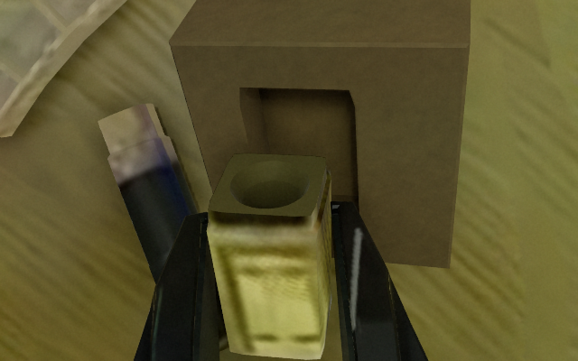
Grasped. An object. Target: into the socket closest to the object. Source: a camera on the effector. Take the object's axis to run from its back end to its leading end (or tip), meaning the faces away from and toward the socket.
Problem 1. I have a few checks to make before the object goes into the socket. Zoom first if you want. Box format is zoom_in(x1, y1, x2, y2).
zoom_in(110, 21, 450, 361)
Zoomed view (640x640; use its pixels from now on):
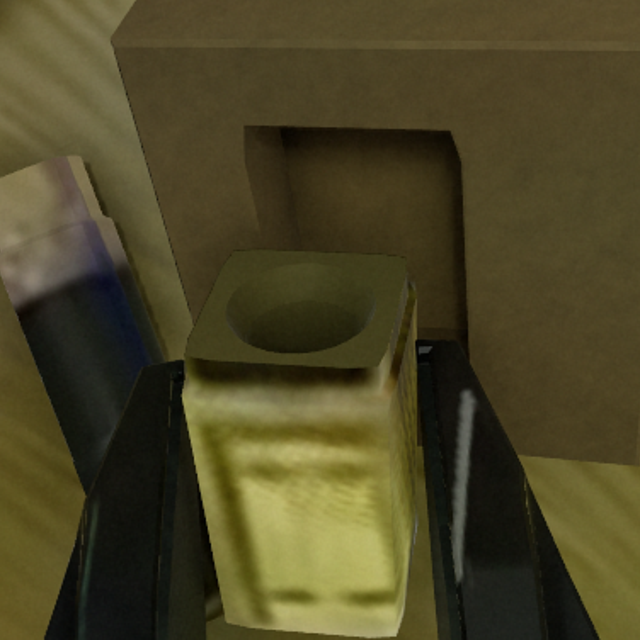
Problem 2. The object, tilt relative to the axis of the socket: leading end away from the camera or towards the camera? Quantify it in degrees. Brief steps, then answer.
Leading end at [331, 386]
20 mm back along its center line: [300, 508]
If it were straight, that would be at [291, 521]
The difference has a component of 13.8 px towards the camera
At about 5.19 px/mm, that's 13.8 / 5.19 = 2.7 mm
Its back end leans asin(2.7 / 20) = 8° that way, so its leading end points away from the camera
So: away, 8 deg
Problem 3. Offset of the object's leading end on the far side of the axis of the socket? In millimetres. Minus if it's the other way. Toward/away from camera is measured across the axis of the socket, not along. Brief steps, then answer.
Leading end at [331, 386], socket at [366, 275]
Gap along the axis ≈ 8.7 mm
Pushed straight in, it lands at [347, 335]
Its miss has a component of 63.0 px away from the camera
Scale that way ≈ 5.68 px/mm
Offset = 63.0 / 5.68 = 11.1 mm
So: 11.1
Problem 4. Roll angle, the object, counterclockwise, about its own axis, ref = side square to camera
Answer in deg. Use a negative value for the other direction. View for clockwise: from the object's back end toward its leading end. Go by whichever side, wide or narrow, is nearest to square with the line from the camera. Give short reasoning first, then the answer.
Across its leading end, its midline runs from [246, 380] to [419, 391]
Square to the camera, that would run from [246, 364] to [417, 407]
So it's rolled about 14° counterclockwise
So: 14
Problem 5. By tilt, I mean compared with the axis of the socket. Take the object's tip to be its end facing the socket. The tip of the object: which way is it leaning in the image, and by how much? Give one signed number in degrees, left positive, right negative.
2°
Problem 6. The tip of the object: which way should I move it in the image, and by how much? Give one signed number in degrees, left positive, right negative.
-2°
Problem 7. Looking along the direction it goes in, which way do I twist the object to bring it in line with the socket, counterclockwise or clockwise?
Twist it 2° counterclockwise.
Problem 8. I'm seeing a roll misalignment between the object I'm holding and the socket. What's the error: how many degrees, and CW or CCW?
2° CW
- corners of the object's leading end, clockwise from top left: [226, 245], [416, 253], [422, 507], [262, 494]
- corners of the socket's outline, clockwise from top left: [236, 125], [459, 130], [475, 402], [294, 387]
